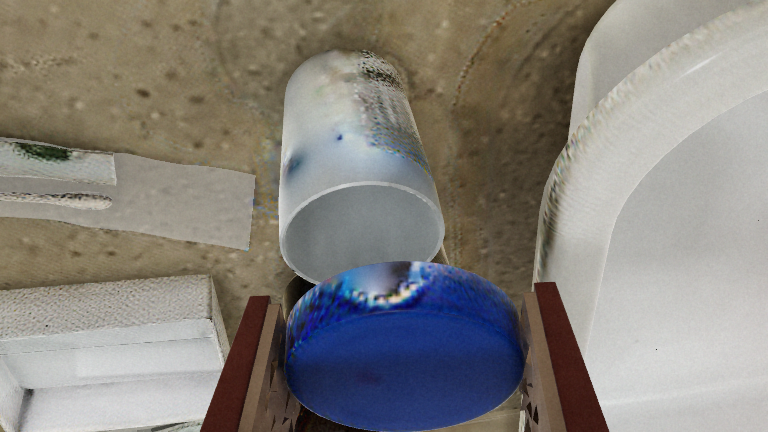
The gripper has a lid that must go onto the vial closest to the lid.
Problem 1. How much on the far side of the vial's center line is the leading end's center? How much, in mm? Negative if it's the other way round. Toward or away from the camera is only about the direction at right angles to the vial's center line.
-15.1

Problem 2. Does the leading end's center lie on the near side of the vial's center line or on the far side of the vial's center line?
near side

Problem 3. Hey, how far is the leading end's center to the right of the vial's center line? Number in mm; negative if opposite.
5.2

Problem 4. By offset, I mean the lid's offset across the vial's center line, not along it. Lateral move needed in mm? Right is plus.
-5.2 mm

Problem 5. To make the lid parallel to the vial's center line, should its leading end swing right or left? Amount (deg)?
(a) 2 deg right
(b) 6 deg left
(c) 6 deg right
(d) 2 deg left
b

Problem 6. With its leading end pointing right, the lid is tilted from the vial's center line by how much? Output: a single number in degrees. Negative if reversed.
6
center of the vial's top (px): (363, 241)
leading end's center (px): (402, 331)
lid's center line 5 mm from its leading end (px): (403, 356)
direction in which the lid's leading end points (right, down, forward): [-0.01, -0.74, 0.67]
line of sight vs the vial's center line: 50 deg
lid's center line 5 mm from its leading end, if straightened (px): (406, 356)
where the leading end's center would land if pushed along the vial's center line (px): (380, 190)
